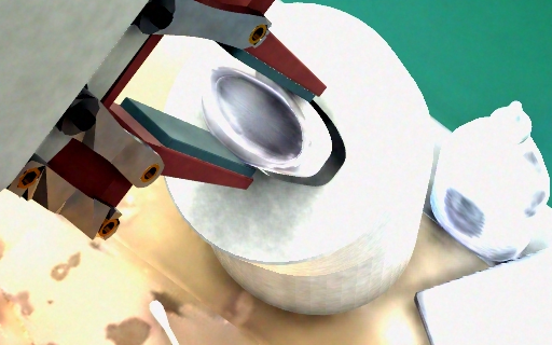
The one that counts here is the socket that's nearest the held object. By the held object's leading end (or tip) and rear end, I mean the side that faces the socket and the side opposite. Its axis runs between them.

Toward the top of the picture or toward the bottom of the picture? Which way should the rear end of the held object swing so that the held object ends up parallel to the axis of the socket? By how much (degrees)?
Up, 2°
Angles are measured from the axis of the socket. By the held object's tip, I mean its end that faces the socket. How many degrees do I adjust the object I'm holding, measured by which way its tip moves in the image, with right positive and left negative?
-5°
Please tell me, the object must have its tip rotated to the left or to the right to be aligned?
To the left.
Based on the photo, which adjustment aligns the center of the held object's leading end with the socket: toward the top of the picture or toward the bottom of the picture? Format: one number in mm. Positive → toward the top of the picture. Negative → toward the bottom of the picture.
-1.1
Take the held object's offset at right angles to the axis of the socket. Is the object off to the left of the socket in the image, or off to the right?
It's off to the left.
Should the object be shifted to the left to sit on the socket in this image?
No
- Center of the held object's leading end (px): (271, 123)
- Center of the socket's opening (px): (281, 130)
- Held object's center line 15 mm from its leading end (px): (252, 113)
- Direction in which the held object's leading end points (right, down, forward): [0.39, 0.16, 0.90]
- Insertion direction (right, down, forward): [0.32, 0.20, 0.93]
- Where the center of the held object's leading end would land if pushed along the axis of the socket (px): (277, 127)
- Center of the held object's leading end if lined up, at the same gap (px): (276, 126)
